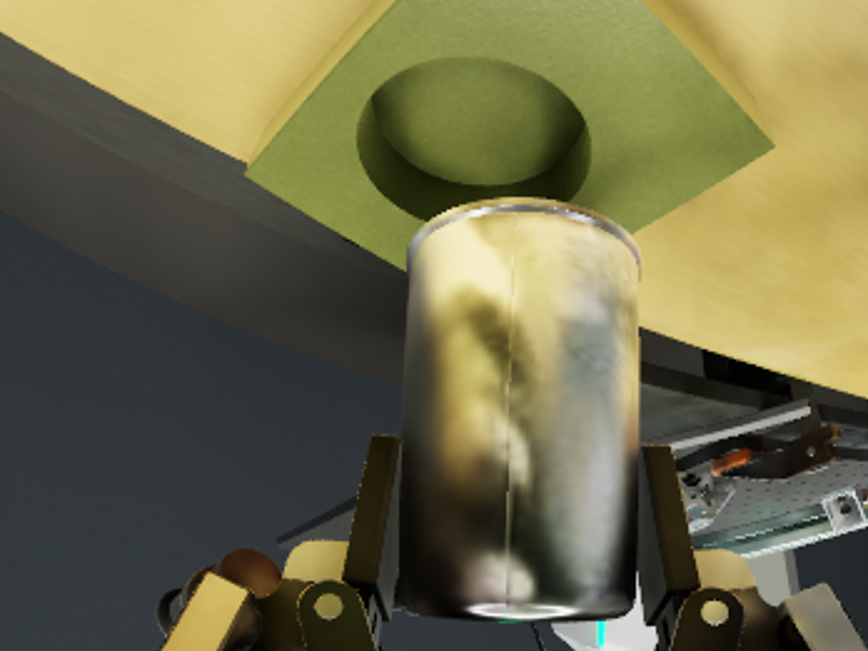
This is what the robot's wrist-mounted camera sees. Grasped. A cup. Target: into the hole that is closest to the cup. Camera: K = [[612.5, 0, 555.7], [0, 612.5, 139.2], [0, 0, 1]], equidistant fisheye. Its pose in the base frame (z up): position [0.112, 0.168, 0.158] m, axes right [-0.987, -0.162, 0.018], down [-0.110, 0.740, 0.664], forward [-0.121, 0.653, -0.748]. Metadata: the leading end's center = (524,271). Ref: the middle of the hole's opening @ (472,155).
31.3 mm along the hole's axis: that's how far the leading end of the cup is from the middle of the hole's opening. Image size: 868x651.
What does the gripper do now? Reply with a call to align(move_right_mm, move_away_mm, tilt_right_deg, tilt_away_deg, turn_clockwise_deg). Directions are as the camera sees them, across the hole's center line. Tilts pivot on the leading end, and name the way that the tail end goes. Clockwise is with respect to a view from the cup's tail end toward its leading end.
align(-16.8, -12.7, 0, -4, 0)
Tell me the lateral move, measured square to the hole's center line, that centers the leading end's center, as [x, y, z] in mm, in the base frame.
[17.4, -11.8, 0.0]
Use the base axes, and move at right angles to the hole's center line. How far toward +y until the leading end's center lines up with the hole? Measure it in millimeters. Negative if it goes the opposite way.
-11.8
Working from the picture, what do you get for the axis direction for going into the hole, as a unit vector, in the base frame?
[0.00, 0.00, -1.00]
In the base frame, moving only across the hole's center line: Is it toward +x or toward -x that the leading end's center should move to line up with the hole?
+x
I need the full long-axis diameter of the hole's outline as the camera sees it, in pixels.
237 px
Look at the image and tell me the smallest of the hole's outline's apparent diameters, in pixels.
174 px
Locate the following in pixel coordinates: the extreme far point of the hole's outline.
(471,231)
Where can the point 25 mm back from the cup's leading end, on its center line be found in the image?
(522,353)
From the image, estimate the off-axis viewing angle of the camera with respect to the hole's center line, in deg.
43°
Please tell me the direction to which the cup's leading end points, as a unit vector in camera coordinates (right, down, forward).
[-0.01, -0.72, 0.70]
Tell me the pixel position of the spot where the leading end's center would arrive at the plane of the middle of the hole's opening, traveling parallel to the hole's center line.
(525,189)
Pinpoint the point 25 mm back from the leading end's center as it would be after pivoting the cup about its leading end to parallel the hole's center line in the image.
(522,350)
